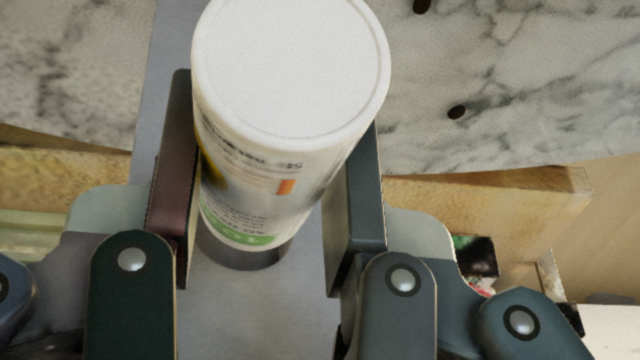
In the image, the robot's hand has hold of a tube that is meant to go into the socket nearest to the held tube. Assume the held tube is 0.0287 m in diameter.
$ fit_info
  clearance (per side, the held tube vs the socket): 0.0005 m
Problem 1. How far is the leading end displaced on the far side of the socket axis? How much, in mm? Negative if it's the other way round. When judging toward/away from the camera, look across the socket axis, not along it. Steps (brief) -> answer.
Leading end at (254, 197), socket at (242, 223)
Gap along the axis ≈ 14.2 mm
Pushed straight in, it lands at (243, 225)
Its miss has a component of 1.8 px closer to the camera
Scale that way ≈ 3.0 px/mm
Offset = 1.8 / 3.0 = 0.6 mm
Final answer: -0.6
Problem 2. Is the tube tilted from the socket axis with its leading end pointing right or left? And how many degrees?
1 degree right
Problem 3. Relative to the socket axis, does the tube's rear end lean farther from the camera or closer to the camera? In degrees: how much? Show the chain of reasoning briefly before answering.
Leading end at (254, 197)
50 mm back along its center line: (272, 132)
If it were straight, that would be at (306, 58)
The difference has a component of 67.4 px closer to the camera
At about 3.59 px/mm, that's 67.4 / 3.59 = 18.8 mm
Its rear end leans asin(18.8 / 50) = 22° that way, so its leading end points farther from the camera
Final answer: 22 degrees closer
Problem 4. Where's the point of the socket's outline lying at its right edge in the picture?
(292, 241)
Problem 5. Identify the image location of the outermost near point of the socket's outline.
(226, 267)
